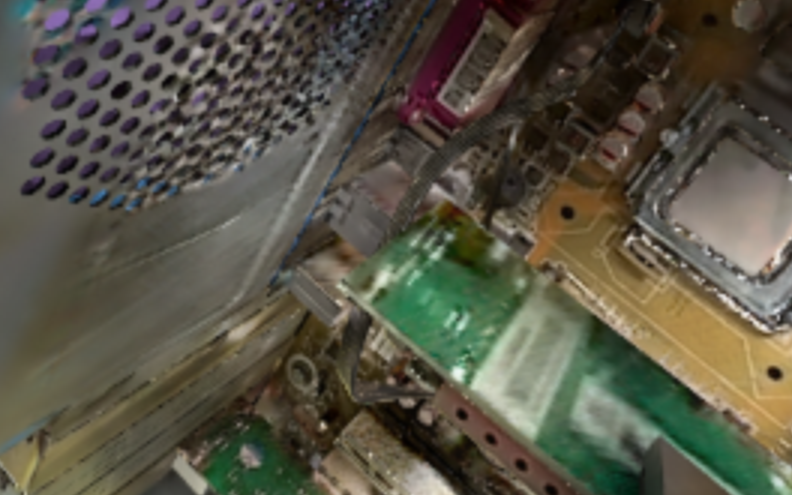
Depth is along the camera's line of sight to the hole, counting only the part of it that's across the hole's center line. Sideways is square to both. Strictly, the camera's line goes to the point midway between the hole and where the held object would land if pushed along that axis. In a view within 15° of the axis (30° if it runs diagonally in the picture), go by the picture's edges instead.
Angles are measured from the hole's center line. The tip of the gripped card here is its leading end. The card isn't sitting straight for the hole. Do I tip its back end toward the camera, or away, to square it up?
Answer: Toward
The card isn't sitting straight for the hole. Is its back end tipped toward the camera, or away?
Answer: Away
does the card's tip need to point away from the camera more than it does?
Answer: yes
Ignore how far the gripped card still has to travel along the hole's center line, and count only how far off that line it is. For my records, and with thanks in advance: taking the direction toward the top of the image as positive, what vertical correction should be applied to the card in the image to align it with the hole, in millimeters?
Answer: -3 mm
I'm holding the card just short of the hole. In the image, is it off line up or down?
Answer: up
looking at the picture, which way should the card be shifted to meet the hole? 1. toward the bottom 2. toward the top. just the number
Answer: 1
